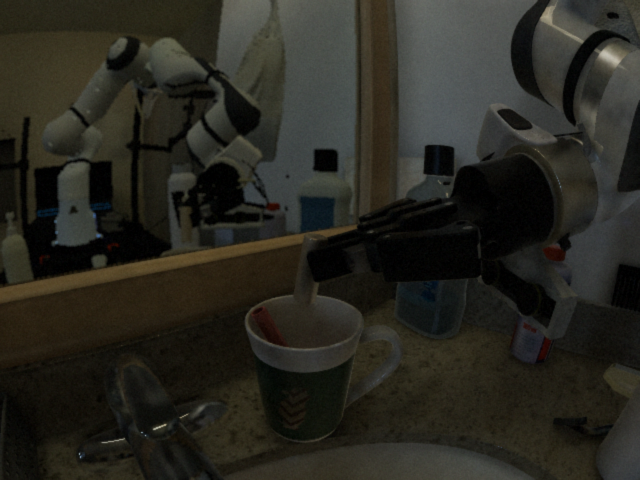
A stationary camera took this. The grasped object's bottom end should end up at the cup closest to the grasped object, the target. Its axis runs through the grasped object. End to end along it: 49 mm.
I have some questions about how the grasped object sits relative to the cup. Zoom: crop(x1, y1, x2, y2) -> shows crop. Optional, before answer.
crop(170, 210, 400, 440)
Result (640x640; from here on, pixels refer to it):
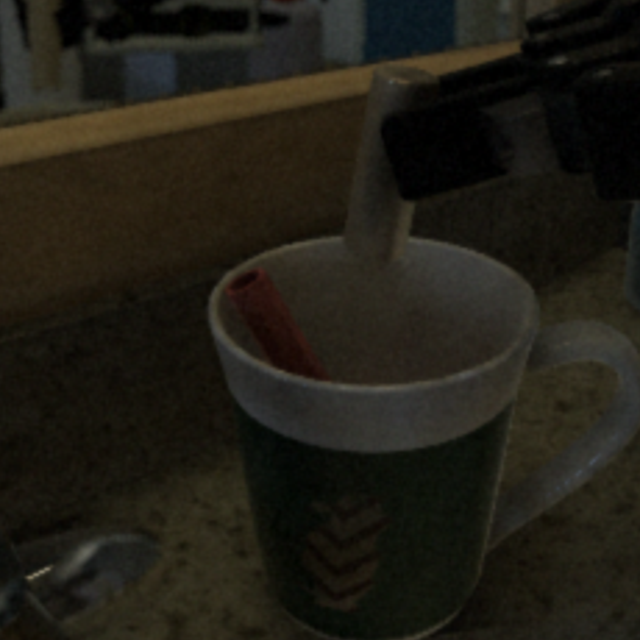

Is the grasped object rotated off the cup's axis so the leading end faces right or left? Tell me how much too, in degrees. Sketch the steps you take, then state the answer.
Leading end at (373, 248)
30 mm back along its center line: (393, 143)
If it were straight, that would be at (374, 140)
The difference has a component of 19.0 px right
At about 3.95 px/mm, that's 19.0 / 3.95 = 4.8 mm
Its top leans asin(4.8 / 30) = 9° that way, so its leading end points left
So: left, 9°
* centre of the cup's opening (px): (374, 299)
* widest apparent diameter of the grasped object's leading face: 63 px
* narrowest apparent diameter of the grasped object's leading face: 28 px
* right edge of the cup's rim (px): (529, 297)
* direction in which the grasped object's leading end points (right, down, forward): [-0.19, 0.95, 0.25]
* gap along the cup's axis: 17.5 mm
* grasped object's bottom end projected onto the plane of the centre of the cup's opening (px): (373, 305)
